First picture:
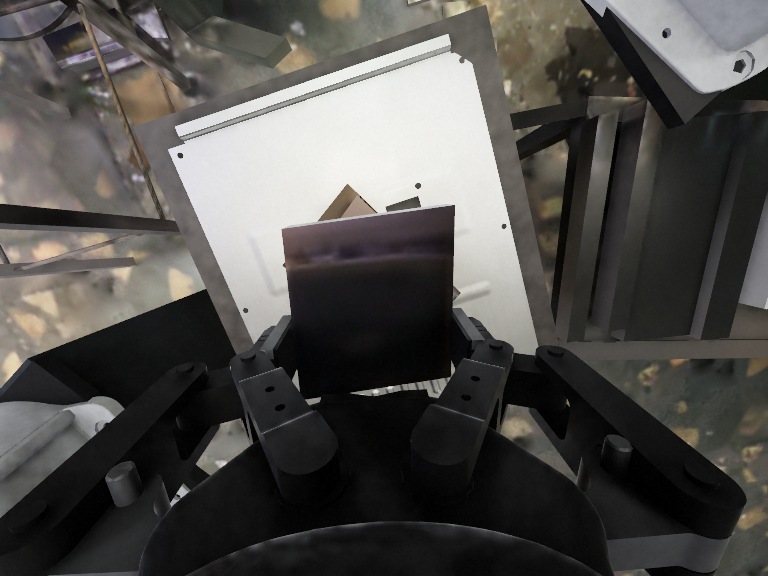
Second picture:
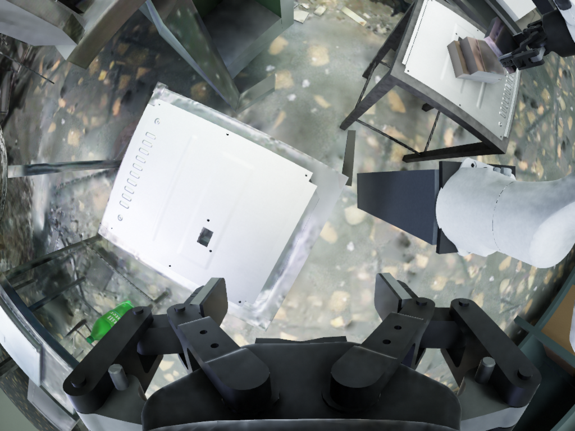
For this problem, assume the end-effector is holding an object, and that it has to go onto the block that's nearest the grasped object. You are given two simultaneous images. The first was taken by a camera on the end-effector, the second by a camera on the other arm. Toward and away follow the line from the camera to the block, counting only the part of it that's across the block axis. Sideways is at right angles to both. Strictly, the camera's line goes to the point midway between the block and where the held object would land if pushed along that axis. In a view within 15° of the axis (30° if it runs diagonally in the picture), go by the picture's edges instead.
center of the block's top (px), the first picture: [371, 288]
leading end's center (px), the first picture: [371, 299]
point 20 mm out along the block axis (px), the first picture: [371, 294]
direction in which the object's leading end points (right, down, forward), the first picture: [-0.04, -0.29, 0.96]
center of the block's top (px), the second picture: [487, 56]
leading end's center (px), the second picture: [501, 45]
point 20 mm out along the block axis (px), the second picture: [493, 53]
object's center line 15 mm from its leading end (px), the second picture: [506, 43]
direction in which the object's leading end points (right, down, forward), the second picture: [-0.05, -0.19, 0.98]

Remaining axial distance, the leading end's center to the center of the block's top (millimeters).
Hard to tell at this size: roughly 40 to 61 mm. A closer look would help.
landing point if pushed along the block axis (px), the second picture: [486, 54]
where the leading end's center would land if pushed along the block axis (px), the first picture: [371, 280]

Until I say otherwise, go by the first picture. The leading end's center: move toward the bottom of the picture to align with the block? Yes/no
yes

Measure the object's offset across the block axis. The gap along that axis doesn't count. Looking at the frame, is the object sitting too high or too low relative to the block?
Too high

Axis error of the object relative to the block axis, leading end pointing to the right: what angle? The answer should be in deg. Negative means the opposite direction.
-1

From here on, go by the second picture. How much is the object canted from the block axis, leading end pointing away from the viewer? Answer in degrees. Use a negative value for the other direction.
-2

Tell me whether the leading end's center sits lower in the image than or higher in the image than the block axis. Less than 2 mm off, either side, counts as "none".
higher

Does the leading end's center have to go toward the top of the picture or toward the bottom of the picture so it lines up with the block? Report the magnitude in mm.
down, 4.6 mm
